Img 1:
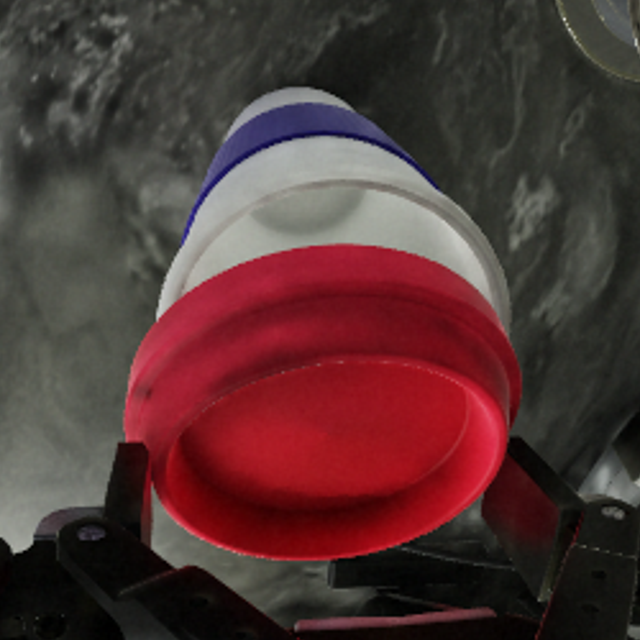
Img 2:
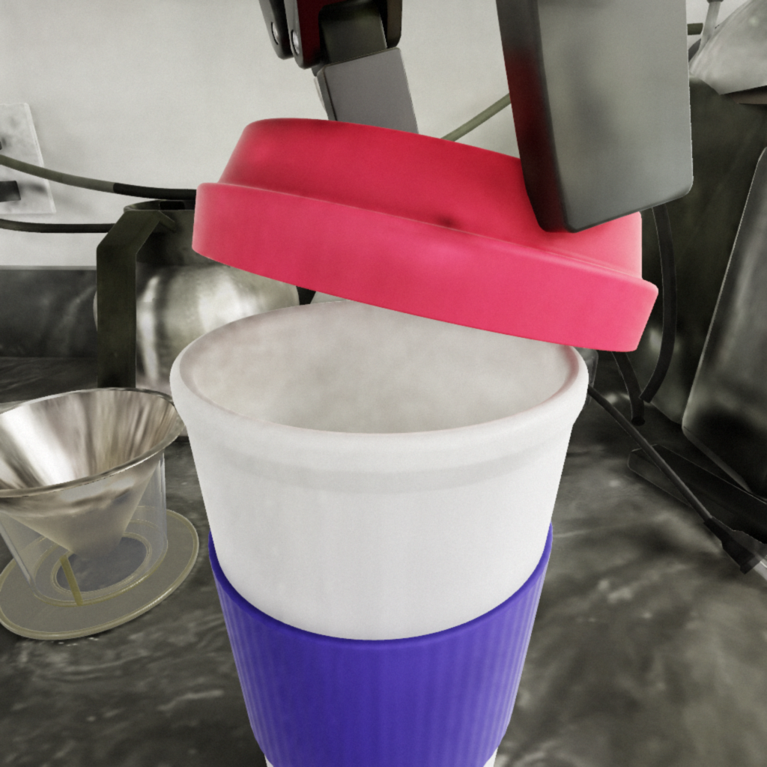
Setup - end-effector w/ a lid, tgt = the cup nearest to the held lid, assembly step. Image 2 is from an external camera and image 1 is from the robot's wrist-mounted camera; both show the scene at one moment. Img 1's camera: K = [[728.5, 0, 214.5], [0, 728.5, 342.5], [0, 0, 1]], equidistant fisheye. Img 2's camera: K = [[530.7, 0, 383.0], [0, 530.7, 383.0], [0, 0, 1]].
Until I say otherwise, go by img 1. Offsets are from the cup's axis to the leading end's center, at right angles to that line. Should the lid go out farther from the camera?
No
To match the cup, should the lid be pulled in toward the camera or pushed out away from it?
Pulled in
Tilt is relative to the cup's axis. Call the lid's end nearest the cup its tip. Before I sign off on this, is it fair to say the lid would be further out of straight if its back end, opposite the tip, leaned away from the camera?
Yes
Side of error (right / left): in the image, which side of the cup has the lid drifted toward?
Left
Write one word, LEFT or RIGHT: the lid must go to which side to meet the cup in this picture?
RIGHT
